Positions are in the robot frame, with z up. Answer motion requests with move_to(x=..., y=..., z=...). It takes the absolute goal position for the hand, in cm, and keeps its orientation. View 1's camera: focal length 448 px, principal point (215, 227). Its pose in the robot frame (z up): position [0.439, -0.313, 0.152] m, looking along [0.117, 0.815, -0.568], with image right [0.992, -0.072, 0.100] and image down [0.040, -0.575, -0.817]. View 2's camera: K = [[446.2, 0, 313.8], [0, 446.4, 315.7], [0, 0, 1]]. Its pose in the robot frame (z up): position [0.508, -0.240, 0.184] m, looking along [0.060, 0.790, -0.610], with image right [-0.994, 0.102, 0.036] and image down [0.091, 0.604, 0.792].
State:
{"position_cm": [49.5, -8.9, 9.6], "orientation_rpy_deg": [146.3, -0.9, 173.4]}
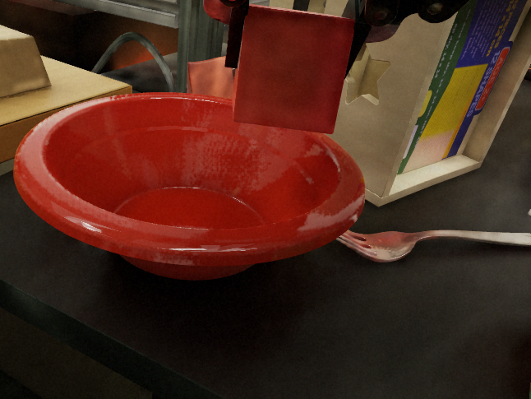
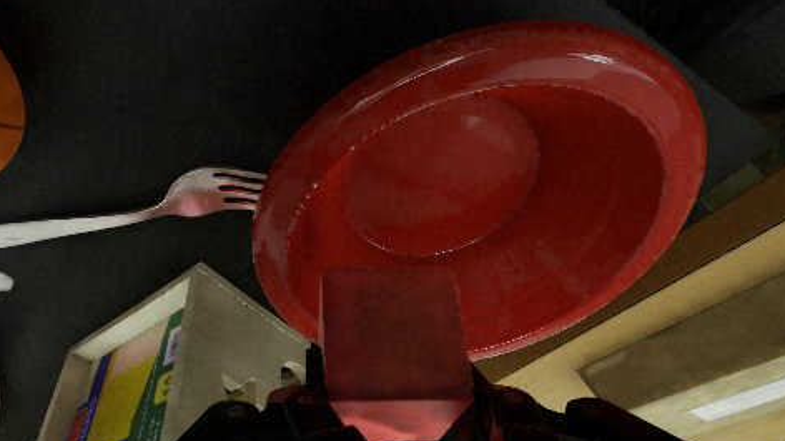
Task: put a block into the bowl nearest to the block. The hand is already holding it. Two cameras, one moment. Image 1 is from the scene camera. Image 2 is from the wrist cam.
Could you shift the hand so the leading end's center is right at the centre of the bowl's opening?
move_to(x=45.7, y=-8.3, z=7.4)
